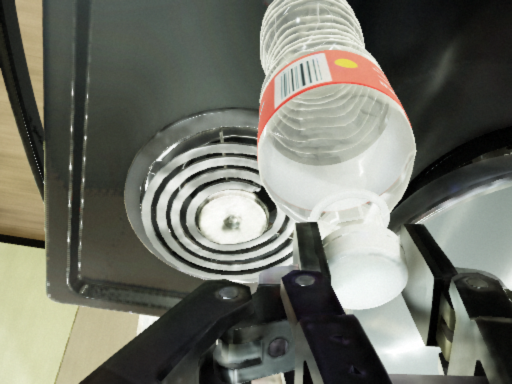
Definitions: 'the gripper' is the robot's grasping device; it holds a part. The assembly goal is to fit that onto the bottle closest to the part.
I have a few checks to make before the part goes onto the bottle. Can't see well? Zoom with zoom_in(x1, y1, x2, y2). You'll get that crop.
zoom_in(260, 130, 440, 310)
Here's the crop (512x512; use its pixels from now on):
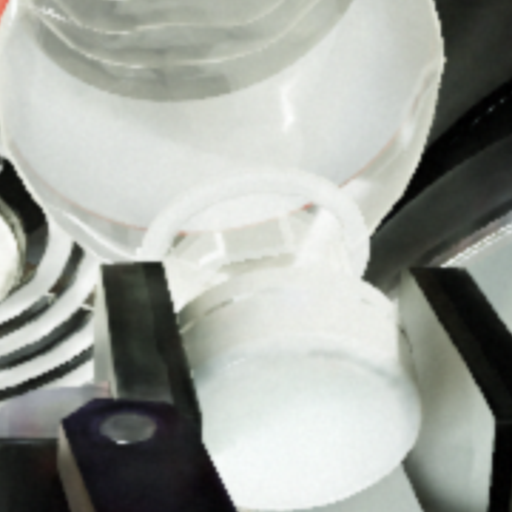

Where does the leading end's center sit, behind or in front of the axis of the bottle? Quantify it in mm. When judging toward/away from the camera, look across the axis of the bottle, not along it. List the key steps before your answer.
Leading end at [278, 356], bottle at [264, 314]
Gap along the axis ≈ 12.4 mm
Pushed straight on, it lands at [260, 281]
Its miss has a component of 33.0 px toward the viewer
Scale that way ≈ 5.95 px/mm
Offset = 33.0 / 5.95 = 5.5 mm
=> 5.5 mm in front

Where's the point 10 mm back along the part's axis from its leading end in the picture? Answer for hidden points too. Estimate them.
[292, 424]

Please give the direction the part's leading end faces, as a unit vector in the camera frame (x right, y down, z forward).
[0.01, -0.63, 0.77]
